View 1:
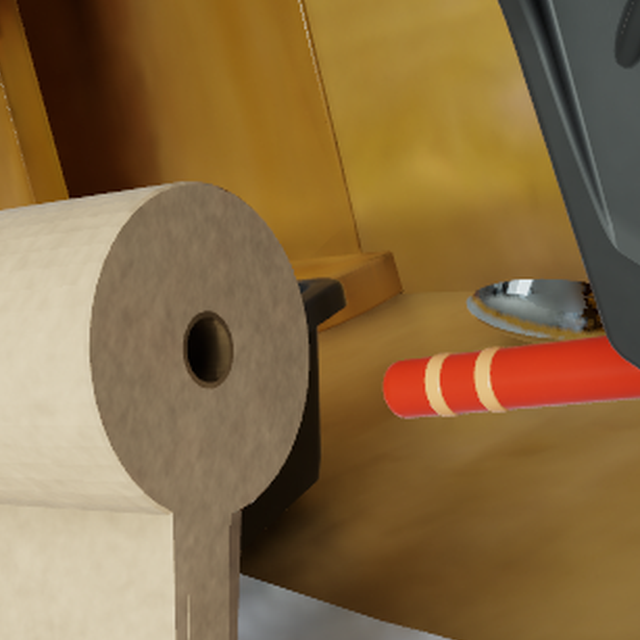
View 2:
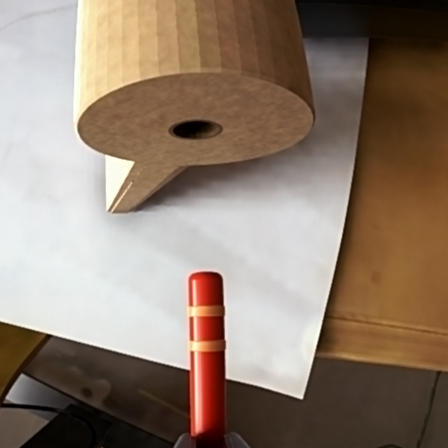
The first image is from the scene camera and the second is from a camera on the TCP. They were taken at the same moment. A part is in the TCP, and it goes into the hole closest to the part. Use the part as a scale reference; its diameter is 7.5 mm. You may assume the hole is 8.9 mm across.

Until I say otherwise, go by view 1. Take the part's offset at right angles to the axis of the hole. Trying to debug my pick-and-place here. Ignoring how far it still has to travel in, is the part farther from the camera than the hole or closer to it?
Farther
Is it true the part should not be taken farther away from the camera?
Yes
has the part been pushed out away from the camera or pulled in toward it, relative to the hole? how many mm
pushed out away from the camera, 2.7 mm
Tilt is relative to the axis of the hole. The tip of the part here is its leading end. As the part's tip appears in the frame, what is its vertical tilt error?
Tip tilted down
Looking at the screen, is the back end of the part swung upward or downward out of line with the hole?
upward
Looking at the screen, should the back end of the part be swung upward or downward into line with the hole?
downward
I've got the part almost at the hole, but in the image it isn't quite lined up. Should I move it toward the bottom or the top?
top
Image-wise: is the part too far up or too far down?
Too far down
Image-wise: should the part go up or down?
Up
